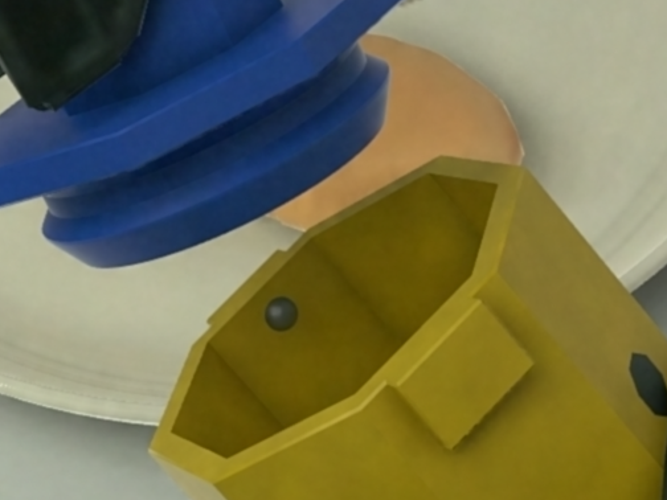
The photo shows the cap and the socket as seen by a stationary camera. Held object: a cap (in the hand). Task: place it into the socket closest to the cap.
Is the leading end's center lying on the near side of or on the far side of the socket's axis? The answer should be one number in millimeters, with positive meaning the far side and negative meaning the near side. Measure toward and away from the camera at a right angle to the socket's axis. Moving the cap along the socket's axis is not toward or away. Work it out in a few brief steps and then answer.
Leading end at (232, 185), socket at (330, 311)
Gap along the axis ≈ 17.6 mm
Pushed straight in, it lands at (337, 307)
Its miss has a component of 2.3 px to the near side
Scale that way ≈ 3.45 px/mm
Offset = 2.3 / 3.45 = 0.7 mm
Answer: -0.7
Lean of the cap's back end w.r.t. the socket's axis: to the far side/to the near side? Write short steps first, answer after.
If it were straight, the cap would be seen about 72° from end-on
It's seen about 76° from end-on
Its back end leans 76 - 72 = 4° to the far side, so its leading end points to the near side
Answer: far side
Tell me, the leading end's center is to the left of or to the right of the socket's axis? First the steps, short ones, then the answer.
Leading end at (232, 185), socket at (330, 311)
Gap along the axis ≈ 17.6 mm
Pushed straight in, it lands at (337, 307)
Its miss has a component of 8.1 px right
Scale that way ≈ 9.63 px/mm
Offset = 8.1 / 9.63 = 0.8 mm
Answer: right
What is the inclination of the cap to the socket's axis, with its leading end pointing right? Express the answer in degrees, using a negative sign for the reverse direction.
-14
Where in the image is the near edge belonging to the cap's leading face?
(264, 218)
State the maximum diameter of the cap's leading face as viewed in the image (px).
353
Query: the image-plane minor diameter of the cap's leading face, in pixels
83
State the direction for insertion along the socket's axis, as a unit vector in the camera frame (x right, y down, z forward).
[0.64, 0.72, 0.27]
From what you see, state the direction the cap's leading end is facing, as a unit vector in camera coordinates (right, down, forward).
[0.45, 0.87, 0.22]
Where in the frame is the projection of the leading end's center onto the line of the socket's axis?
(224, 189)
